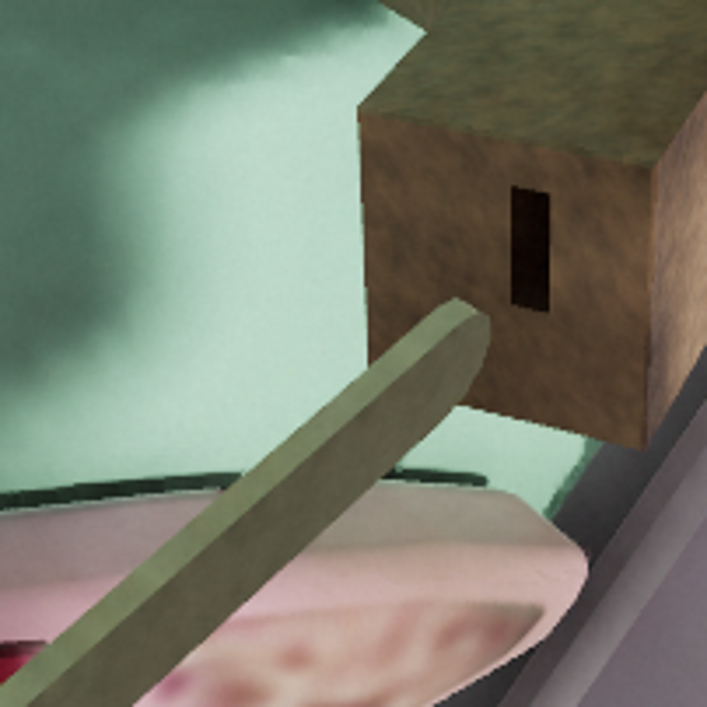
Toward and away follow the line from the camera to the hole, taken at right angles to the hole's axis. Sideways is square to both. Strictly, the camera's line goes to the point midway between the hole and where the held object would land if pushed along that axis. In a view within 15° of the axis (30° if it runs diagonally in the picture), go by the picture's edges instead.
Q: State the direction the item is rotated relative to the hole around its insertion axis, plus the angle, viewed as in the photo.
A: clockwise, 11°
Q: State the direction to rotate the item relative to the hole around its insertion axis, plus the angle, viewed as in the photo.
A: counterclockwise, 11°
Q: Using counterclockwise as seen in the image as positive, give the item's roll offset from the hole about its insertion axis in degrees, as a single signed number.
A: -11
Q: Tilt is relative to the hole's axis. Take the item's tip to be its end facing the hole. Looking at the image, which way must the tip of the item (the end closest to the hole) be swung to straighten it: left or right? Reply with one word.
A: left
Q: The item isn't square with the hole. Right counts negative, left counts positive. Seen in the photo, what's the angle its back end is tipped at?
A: 10°
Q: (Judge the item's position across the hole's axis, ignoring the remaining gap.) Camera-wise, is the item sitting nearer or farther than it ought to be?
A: nearer
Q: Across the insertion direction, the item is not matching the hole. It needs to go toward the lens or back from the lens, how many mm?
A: Back from the lens, 2.4 mm.
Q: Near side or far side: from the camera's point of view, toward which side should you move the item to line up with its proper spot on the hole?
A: Far side
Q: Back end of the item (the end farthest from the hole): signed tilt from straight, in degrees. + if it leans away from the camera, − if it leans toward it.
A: 9°
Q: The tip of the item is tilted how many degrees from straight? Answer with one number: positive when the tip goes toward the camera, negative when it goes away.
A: +9°
